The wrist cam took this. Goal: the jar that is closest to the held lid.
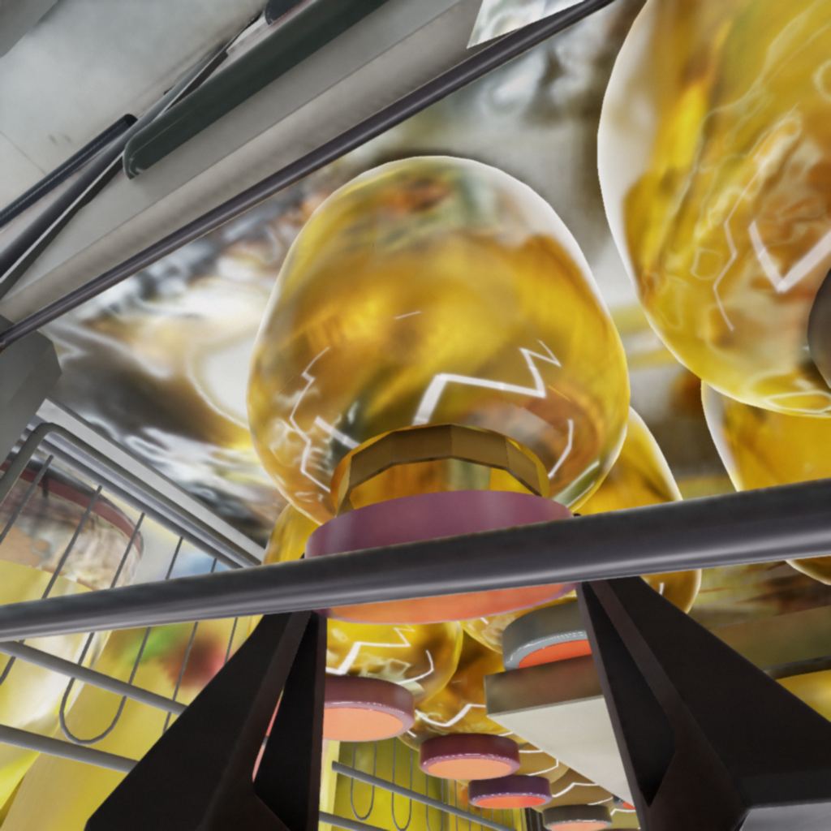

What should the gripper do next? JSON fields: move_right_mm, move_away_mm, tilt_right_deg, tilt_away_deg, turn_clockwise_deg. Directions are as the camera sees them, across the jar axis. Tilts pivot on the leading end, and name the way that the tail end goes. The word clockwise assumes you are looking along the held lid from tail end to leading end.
{"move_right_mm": 0.3, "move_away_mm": 8.8, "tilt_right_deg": -4, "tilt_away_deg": -14, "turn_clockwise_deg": 0}

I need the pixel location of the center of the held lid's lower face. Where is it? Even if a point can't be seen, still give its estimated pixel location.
(440, 542)

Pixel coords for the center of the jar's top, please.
(441, 522)

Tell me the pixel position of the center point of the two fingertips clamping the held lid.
(441, 545)

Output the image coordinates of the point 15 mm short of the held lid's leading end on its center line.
(447, 599)

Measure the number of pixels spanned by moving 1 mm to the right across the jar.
3.3

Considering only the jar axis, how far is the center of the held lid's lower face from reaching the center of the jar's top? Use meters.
0.012 m

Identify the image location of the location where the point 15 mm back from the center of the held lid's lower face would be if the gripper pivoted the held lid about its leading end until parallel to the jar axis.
(442, 594)

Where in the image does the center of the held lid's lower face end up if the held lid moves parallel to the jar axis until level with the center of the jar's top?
(439, 505)

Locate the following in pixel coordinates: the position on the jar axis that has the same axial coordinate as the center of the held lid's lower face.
(442, 559)
